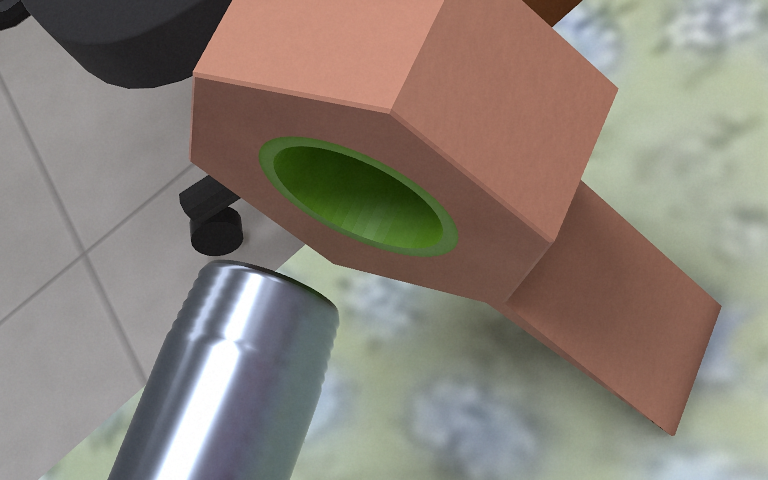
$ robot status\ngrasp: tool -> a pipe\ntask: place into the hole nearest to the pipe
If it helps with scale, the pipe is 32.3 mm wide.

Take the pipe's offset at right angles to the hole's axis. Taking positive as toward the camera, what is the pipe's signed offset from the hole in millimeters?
-12.6 mm
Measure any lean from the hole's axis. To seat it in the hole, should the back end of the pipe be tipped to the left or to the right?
left
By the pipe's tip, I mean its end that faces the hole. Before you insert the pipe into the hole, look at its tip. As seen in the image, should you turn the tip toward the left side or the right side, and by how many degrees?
The right side, 5 degrees
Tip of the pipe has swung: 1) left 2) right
1
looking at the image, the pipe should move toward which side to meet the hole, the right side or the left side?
the right side
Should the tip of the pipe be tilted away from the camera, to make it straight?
Yes
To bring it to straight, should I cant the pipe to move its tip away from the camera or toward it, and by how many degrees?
Tip away from the camera, 2°
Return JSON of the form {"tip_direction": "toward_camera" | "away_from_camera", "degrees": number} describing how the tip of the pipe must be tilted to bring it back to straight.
{"tip_direction": "away_from_camera", "degrees": 2}
